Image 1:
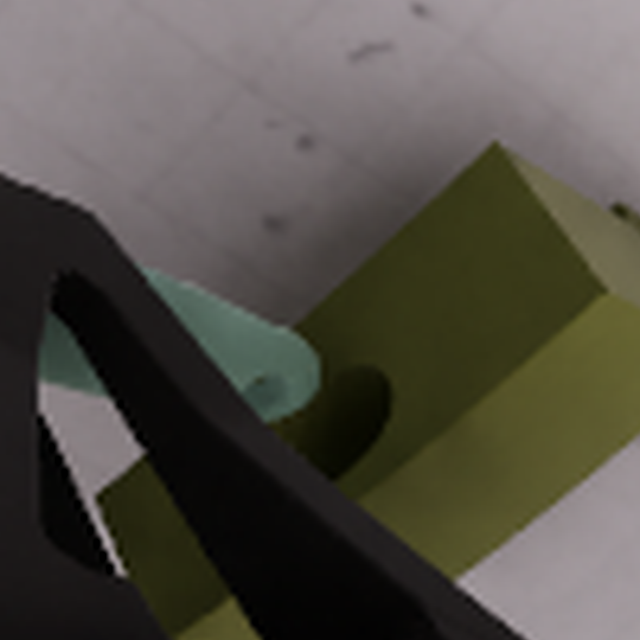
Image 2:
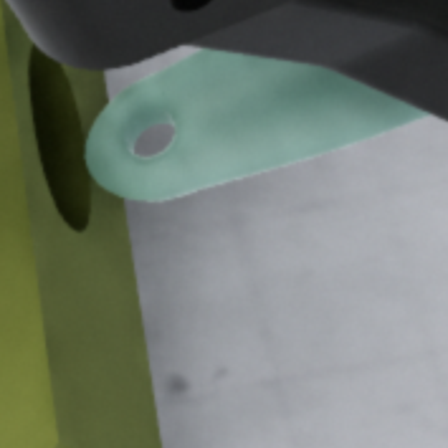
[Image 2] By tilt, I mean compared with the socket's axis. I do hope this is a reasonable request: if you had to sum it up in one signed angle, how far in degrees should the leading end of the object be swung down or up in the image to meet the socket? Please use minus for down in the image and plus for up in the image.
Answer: +2°
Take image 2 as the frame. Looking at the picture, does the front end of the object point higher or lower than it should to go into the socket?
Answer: lower
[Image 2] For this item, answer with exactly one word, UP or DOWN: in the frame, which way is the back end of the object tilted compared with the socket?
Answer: UP
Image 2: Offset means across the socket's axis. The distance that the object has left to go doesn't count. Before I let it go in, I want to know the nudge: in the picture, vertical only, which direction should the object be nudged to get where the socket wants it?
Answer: Up
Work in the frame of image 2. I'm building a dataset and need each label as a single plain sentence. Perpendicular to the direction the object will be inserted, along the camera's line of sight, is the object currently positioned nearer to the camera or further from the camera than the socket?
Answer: It is positioned further from the camera.
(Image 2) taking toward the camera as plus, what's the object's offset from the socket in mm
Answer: -4 mm
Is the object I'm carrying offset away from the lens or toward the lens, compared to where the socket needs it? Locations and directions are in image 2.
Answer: It's offset away from the lens.
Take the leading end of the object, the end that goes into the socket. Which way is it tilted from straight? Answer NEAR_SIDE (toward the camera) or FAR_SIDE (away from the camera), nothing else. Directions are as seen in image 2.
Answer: NEAR_SIDE
